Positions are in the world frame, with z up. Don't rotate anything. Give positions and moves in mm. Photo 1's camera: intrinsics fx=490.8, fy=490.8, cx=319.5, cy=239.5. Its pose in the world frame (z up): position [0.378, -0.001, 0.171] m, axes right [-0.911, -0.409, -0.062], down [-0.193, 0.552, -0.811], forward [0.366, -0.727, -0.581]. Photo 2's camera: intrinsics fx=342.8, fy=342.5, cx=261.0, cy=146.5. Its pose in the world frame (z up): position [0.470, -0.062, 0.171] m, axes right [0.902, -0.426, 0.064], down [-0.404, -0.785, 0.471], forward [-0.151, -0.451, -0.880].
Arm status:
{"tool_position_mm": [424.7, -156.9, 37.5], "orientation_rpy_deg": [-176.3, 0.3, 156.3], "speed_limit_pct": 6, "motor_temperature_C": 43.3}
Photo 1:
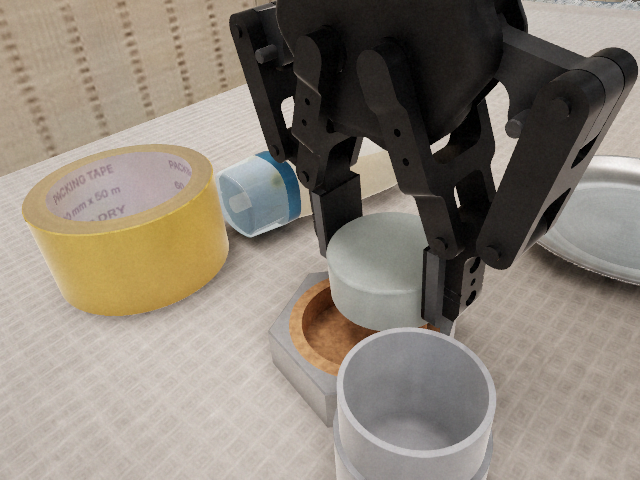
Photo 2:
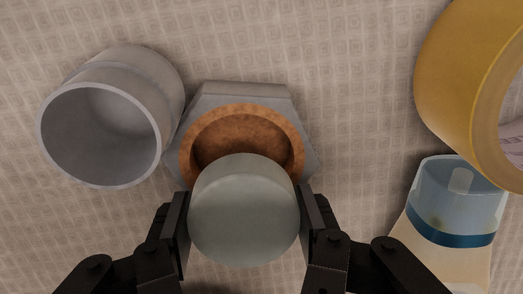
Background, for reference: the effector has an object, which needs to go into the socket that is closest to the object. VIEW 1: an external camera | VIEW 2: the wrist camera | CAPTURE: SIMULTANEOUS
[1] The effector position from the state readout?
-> [424.7, -156.9, 37.5]

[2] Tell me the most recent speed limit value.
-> 6%

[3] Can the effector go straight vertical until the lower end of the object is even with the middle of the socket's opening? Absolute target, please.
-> [424.7, -156.9, 29.2]
